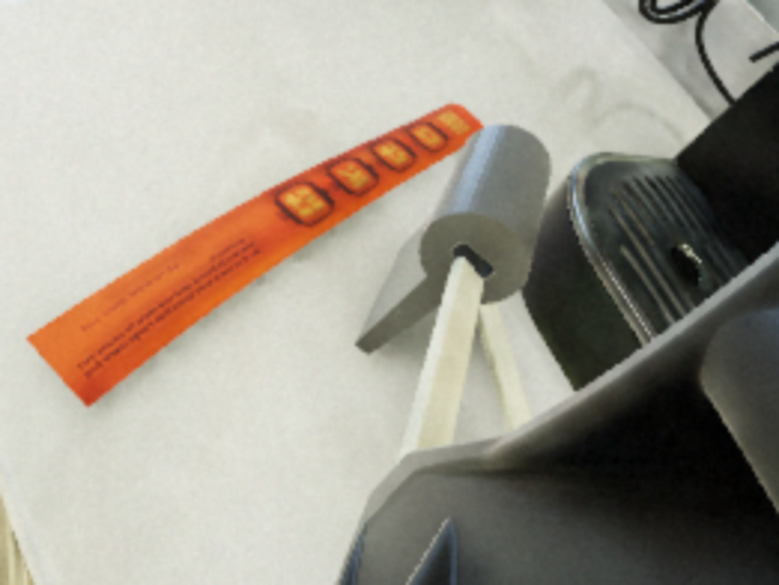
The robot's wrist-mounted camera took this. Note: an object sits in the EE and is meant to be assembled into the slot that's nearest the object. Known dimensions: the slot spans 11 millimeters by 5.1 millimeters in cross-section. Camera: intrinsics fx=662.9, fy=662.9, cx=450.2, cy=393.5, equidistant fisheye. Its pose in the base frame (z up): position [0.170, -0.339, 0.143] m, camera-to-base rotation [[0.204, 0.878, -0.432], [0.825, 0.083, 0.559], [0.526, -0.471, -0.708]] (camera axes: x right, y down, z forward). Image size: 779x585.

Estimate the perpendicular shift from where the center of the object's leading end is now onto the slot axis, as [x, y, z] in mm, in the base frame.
[0.1, 0.2, -0.1]
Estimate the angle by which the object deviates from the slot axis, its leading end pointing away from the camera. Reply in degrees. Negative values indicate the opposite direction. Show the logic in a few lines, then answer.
Leading end at [469, 269]
50 mm back along its center line: [432, 423]
If it were straight, that would be at [414, 432]
The difference has a component of 13.0 px towards the camera
At about 3.29 px/mm, that's 13.0 / 3.29 = 4.0 mm
Its back end leans asin(4.0 / 50) = 5° that way, so its leading end points away from the camera
Answer: 5
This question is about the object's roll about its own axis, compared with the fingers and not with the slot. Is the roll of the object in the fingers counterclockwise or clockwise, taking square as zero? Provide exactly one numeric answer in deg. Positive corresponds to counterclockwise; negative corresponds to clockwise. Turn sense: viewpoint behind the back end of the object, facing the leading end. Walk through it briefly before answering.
Across its leading end, its midline runs from [463, 272] to [475, 266]
Square in the fingers, that would run from [464, 274] to [473, 265]
So it's rolled about 18° clockwise
Answer: -18
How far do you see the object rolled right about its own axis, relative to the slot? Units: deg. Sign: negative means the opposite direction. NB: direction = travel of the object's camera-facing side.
14
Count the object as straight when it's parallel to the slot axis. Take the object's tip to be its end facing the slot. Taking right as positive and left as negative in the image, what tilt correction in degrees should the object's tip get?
3°
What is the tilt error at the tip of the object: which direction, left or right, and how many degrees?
Left, 3°
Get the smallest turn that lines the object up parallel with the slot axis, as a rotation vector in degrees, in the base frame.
[3, 5, -1]
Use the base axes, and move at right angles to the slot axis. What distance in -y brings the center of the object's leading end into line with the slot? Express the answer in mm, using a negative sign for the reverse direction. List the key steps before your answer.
Move right ≈ 0.2 mm, along [0.46, 0.83, 0.33]
Move away from the camera ≈ 0.2 mm, along [0.16, 0.29, -0.94]
y: 0.2 × 0.83 + 0.2 × 0.29 = 0.2 mm
Answer: -0.2
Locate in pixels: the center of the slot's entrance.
[473, 261]
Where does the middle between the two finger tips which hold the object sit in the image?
[426, 492]
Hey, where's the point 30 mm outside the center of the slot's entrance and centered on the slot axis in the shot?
[444, 345]
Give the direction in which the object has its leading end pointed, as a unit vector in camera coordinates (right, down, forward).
[0.15, -0.69, 0.70]
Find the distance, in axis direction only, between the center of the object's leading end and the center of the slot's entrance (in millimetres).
3.8 mm
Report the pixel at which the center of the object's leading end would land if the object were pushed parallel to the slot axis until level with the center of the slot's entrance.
[472, 260]
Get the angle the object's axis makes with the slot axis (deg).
5 deg
